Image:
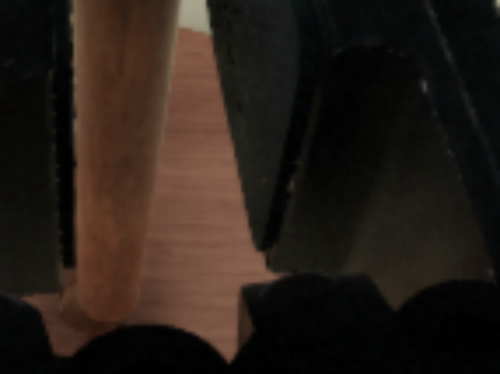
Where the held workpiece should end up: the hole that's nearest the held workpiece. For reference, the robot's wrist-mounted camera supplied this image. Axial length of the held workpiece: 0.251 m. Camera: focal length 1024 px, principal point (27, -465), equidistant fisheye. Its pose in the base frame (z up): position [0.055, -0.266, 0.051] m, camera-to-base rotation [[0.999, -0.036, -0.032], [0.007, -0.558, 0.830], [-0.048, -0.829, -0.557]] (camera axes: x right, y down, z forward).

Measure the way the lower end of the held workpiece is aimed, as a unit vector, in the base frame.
[0.00, -0.05, -1.00]
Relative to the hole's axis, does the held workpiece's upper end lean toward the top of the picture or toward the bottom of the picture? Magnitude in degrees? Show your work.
Lower end at (108, 296)
50 mm back along its center line: (114, 216)
If it were straight, that would be at (114, 229)
The difference has a component of 12.9 px toward the top of the picture
At about 5.52 px/mm, that's 12.9 / 5.52 = 2.3 mm
Its upper end leans asin(2.3 / 50) = 3° that way, so its lower end points toward the bottom of the picture
Answer: Up, 3°
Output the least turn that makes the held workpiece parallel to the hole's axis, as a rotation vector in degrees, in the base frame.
[3, 0, 0]
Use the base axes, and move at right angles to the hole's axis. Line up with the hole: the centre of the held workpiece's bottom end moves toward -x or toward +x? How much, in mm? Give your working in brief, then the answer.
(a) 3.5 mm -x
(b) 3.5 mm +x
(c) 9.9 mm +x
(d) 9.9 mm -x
Move to the right ≈ -3.5 mm, along [1.00, 0.01, 0.00]
Move toward the bottom of the picture ≈ 1.2 mm, along [0.01, -1.00, 0.00]
x: -3.5 × 1.0 + 1.2 × 0.01 = -3.5 mm
Answer: a
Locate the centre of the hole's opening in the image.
(91, 305)
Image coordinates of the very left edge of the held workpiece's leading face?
(78, 297)
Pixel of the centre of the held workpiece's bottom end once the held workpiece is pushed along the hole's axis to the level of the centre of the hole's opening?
(108, 299)
